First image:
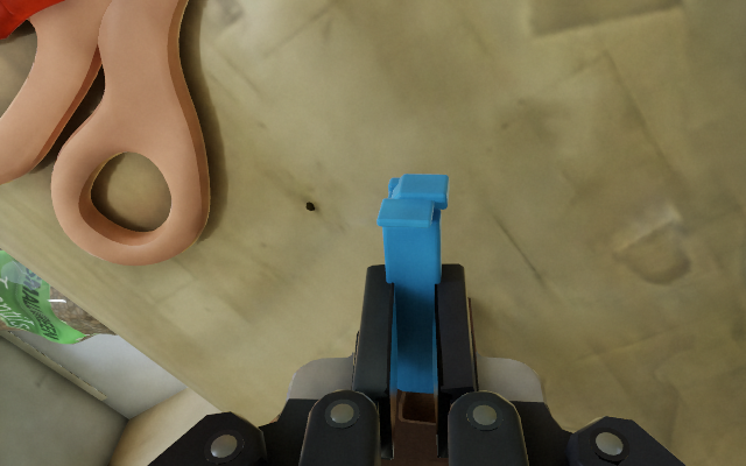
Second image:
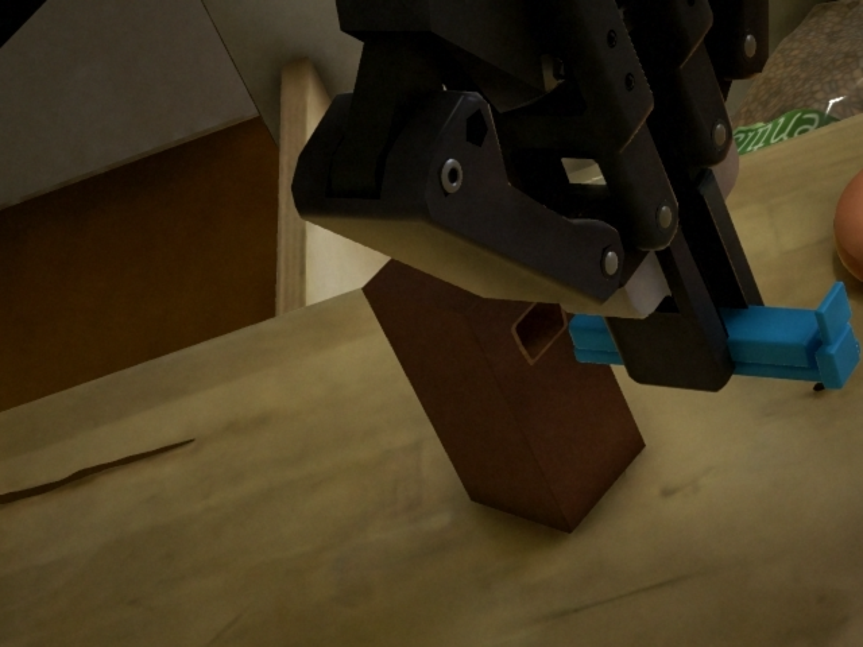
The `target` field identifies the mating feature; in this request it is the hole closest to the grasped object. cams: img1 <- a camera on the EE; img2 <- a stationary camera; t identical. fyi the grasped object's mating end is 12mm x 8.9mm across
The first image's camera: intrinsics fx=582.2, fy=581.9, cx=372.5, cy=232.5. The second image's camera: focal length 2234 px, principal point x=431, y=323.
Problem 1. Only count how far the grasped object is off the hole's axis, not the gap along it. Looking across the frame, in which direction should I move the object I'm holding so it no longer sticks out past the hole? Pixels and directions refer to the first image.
To the right.
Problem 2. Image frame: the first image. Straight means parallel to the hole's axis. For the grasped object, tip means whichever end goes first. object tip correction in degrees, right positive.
-11
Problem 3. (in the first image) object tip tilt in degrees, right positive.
11
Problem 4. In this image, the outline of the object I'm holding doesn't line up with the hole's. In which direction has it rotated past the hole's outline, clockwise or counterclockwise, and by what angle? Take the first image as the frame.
Clockwise, 6°.
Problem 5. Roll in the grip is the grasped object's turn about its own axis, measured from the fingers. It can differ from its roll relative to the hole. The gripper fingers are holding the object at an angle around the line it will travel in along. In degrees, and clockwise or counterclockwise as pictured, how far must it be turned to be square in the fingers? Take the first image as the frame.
5 degrees, counterclockwise
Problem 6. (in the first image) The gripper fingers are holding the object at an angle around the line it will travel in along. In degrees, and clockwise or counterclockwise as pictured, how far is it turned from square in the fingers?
5 degrees, clockwise
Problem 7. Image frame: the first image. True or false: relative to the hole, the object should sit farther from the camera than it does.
False
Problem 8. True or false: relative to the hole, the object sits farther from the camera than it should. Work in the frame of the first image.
True
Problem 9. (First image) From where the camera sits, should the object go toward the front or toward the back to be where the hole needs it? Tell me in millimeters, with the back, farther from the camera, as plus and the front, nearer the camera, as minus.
-1.1 mm
